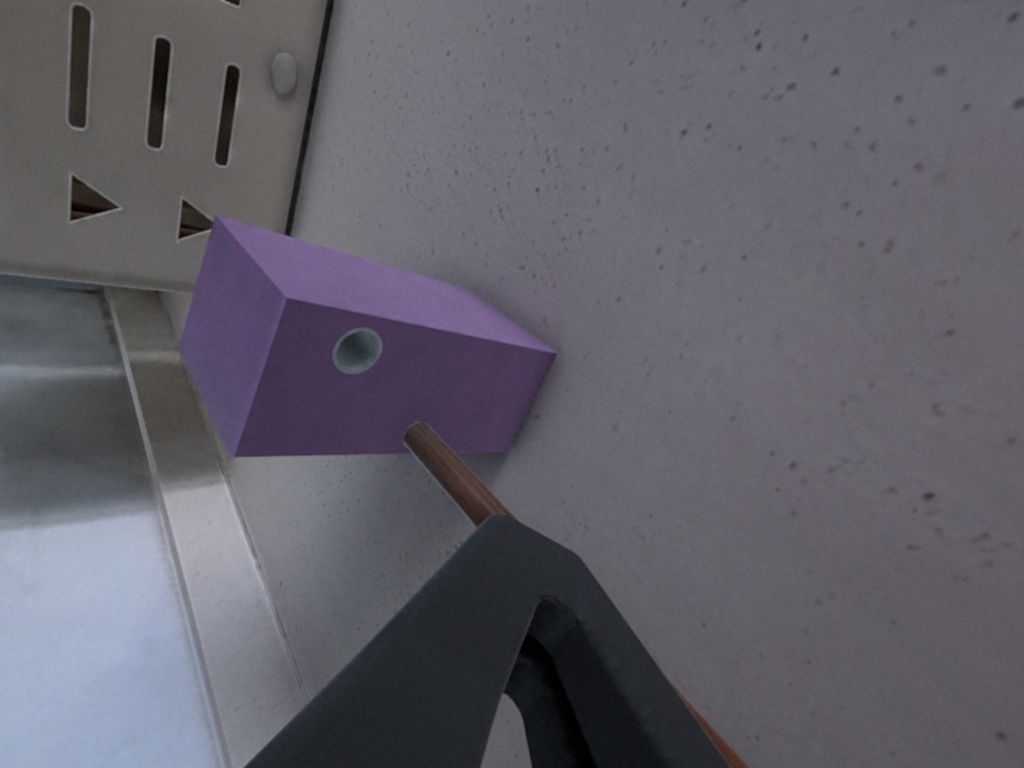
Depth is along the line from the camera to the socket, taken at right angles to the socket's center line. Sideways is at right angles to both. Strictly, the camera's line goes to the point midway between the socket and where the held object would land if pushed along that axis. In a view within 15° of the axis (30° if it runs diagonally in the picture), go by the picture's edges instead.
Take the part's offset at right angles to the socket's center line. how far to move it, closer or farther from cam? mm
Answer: farther, 2 mm
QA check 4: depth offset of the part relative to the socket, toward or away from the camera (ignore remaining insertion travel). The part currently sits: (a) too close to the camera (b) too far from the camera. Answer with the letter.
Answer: a
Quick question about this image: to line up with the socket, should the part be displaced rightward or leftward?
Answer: It should be displaced rightward.
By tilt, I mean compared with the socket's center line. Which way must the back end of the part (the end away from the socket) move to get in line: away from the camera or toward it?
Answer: Toward it
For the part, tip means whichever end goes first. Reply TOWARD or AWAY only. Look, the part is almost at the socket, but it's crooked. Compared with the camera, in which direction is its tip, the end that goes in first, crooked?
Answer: TOWARD
